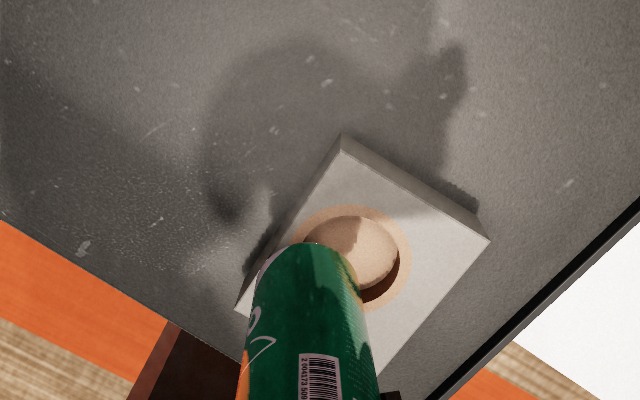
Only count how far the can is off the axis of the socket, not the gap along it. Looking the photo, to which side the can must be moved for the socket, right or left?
Right

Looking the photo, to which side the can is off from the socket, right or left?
Left

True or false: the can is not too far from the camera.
False

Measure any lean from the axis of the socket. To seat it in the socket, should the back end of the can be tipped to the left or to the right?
left
